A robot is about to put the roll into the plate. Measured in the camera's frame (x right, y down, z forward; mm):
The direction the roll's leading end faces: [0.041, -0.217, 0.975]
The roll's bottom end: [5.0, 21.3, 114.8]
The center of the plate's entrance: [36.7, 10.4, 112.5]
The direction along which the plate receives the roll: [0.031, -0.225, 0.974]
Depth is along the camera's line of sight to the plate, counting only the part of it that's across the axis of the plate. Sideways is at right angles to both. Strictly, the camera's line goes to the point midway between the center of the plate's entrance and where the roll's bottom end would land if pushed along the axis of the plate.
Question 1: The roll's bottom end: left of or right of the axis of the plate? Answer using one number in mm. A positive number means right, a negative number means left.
-34
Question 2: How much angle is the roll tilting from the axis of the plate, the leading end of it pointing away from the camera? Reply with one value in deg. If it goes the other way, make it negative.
1
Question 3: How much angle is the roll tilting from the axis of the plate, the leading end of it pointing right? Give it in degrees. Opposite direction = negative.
0
